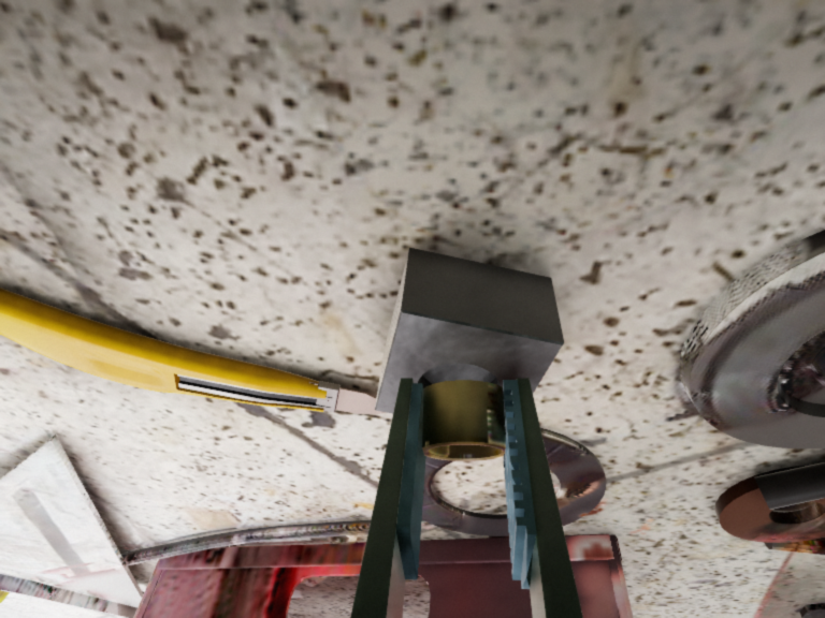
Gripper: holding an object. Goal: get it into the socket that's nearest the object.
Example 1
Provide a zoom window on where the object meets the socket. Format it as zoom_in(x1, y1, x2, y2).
zoom_in(350, 260, 580, 490)
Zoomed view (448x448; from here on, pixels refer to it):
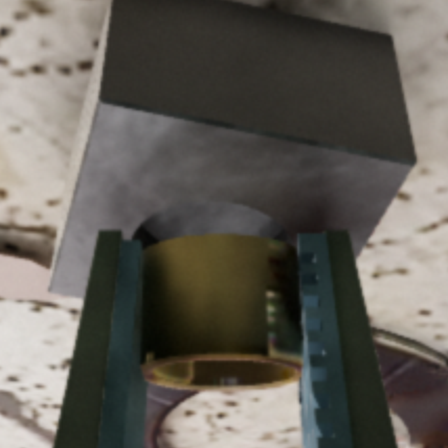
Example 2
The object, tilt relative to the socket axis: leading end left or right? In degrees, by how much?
1° left
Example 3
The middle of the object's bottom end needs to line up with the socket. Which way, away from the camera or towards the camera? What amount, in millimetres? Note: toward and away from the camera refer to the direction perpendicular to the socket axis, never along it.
9.3 mm away
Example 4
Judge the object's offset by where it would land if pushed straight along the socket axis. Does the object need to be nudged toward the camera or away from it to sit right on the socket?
Away from it
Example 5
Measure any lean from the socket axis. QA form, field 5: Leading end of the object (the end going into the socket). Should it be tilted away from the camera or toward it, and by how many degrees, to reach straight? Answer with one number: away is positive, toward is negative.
20°
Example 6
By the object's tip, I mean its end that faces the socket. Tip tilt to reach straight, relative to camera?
20° away from the camera.
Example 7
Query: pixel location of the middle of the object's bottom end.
x=222, y=261
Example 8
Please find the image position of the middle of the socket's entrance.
x=212, y=254
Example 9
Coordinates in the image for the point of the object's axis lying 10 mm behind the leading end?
x=223, y=325
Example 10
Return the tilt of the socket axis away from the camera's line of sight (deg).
52
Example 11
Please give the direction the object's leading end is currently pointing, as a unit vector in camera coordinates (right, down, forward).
[0.03, -0.88, 0.47]
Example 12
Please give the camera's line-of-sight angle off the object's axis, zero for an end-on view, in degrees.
72
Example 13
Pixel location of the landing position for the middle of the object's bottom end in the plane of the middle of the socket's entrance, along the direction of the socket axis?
x=222, y=218
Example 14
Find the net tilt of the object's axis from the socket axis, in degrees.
20
